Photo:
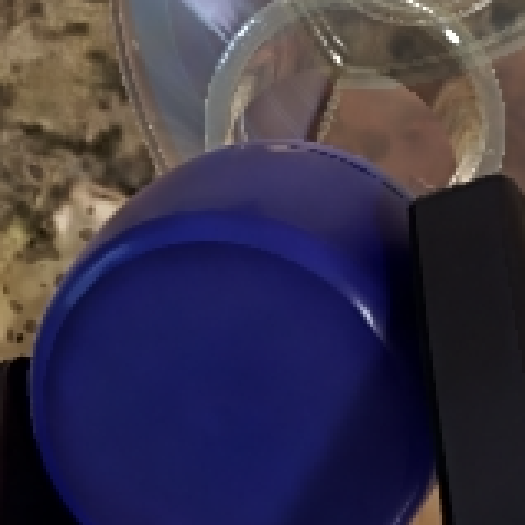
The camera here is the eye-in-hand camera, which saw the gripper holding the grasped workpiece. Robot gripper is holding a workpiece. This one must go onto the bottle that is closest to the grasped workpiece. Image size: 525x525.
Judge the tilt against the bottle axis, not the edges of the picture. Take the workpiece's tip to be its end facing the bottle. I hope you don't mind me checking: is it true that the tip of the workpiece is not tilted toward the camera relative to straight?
Yes
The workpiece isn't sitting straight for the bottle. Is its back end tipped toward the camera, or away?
Toward
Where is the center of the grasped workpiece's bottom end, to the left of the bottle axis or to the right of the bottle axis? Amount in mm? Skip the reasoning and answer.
1 mm left
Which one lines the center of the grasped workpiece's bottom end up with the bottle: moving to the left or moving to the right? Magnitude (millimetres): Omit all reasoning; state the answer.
1 mm right
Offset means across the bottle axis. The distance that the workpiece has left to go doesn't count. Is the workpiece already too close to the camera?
No
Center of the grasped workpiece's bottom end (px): x=288, y=314
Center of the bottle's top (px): x=336, y=183
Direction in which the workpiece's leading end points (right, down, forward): [0.24, -0.22, 0.95]
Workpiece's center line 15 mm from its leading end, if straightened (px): x=262, y=397
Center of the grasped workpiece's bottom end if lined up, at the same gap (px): x=308, y=274
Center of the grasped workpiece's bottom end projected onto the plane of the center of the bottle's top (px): x=319, y=218
